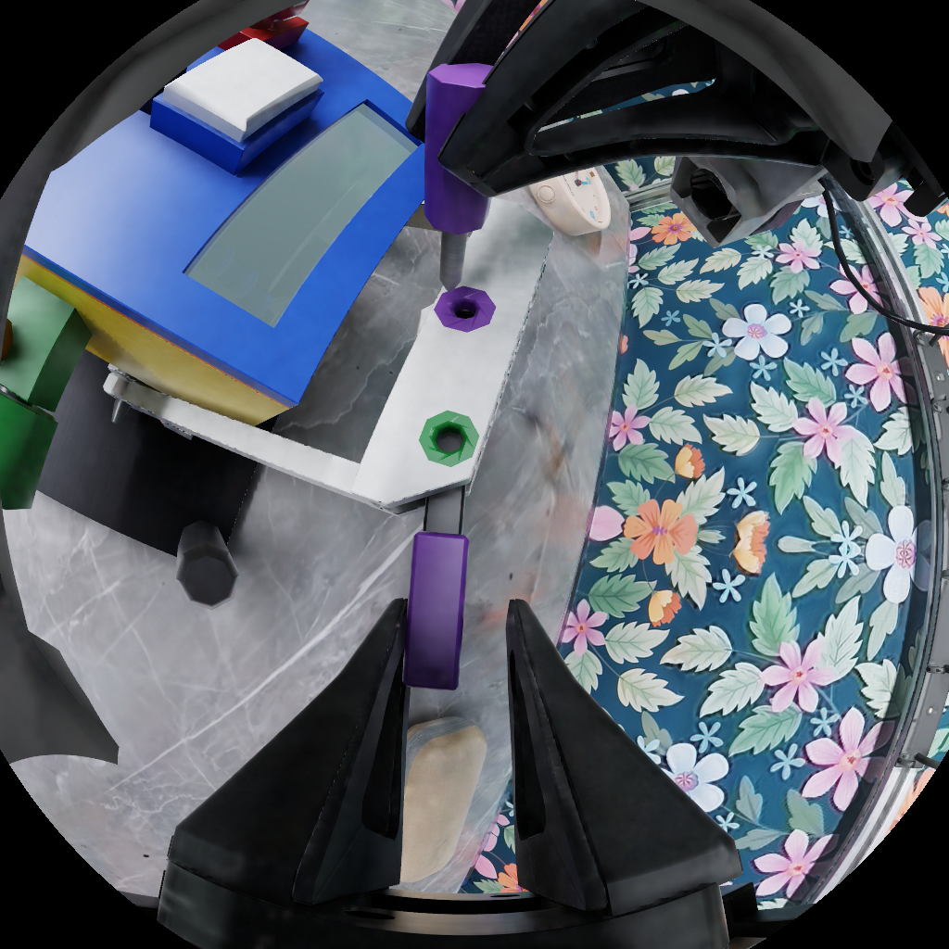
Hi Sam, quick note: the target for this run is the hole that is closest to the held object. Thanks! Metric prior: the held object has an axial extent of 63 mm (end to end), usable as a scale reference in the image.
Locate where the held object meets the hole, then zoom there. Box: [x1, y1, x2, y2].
[390, 190, 540, 340]
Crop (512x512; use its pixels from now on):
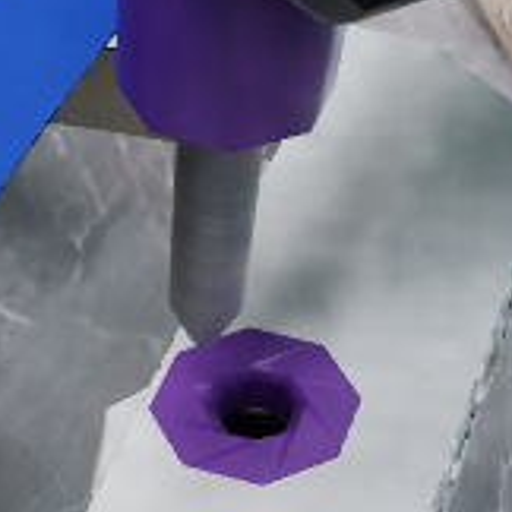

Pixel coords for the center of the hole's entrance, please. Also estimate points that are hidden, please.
(255, 402)

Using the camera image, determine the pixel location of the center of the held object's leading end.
(203, 335)

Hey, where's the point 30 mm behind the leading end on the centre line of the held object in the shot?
(228, 65)

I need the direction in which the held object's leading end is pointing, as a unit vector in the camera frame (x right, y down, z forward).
[-0.10, 0.16, 0.98]

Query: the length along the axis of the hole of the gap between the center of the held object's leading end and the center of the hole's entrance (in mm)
7 mm

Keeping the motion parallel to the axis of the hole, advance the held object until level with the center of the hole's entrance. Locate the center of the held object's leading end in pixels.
(205, 390)

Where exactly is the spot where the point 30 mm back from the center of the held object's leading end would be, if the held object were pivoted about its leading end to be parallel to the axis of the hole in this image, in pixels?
(191, 41)

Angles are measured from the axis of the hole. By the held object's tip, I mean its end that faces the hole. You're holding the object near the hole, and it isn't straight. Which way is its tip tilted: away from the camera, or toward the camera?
away

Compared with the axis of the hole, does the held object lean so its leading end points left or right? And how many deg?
Left, 4°

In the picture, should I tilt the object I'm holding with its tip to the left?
No

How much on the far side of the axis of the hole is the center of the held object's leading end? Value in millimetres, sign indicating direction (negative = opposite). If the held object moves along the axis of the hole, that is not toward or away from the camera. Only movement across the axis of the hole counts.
2

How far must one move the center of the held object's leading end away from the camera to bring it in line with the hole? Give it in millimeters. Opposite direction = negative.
-2
